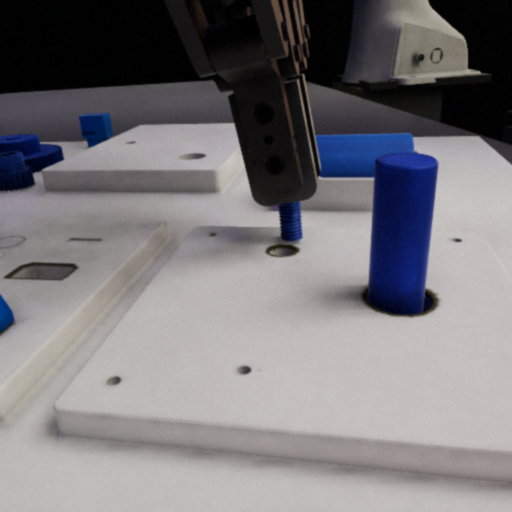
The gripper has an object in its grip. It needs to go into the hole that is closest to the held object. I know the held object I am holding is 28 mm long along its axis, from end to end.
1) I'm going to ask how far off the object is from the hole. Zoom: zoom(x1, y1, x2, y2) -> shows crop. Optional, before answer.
zoom(240, 180, 340, 280)
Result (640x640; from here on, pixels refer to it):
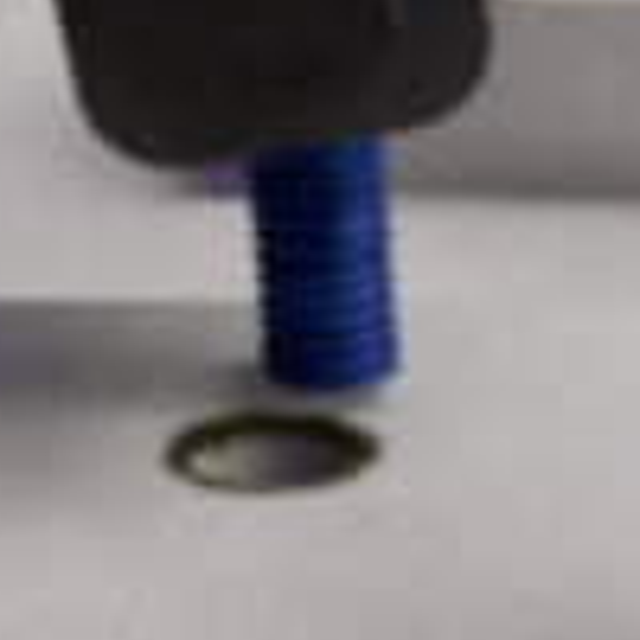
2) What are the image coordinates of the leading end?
(331, 370)
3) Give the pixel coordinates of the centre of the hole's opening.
(271, 450)
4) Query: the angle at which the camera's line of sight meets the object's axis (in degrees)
68
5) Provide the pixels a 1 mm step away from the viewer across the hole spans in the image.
7.2
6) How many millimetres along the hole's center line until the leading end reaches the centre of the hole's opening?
1 mm
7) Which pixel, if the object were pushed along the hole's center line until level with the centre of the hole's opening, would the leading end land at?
(331, 382)
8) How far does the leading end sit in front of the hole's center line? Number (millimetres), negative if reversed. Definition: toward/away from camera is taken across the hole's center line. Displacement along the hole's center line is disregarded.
-10
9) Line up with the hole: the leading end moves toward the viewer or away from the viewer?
toward
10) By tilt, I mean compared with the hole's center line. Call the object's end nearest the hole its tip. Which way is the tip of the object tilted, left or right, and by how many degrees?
Right, 4 degrees
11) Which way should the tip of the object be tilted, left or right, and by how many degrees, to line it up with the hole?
Left, 4 degrees
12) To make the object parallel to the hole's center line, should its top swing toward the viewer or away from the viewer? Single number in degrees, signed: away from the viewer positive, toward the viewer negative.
0
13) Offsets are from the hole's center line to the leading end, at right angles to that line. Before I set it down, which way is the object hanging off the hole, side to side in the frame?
Right
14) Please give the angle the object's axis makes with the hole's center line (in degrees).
4
